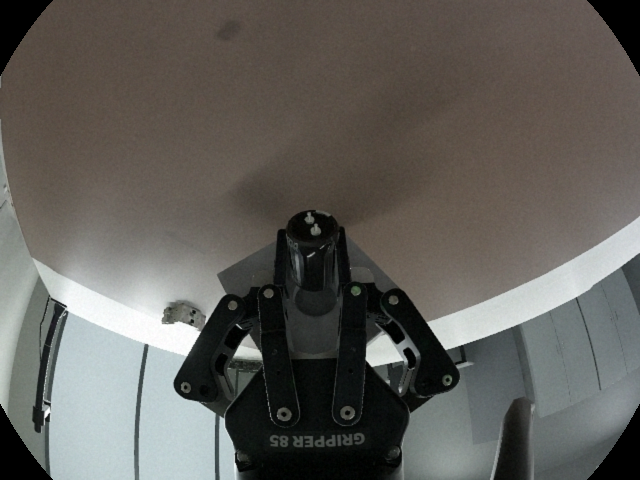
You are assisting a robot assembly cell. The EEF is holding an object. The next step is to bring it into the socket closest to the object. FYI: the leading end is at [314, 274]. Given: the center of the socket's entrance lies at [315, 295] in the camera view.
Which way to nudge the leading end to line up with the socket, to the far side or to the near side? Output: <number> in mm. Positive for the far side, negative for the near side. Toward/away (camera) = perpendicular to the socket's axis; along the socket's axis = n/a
-11.0
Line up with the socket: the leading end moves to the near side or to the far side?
Near side
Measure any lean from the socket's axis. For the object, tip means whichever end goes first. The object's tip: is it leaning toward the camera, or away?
toward
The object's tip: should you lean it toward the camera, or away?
away
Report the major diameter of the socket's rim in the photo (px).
45
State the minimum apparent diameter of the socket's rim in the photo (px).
40
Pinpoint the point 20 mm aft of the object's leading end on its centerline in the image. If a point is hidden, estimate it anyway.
[313, 254]
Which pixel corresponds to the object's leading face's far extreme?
[313, 257]
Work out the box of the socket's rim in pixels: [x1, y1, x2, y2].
[293, 276, 337, 316]
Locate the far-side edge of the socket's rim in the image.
[314, 276]
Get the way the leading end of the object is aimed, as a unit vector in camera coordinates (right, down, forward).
[0.00, 0.72, 0.70]
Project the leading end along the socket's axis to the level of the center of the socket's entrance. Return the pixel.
[314, 281]
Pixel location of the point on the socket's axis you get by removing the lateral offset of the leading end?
[315, 288]
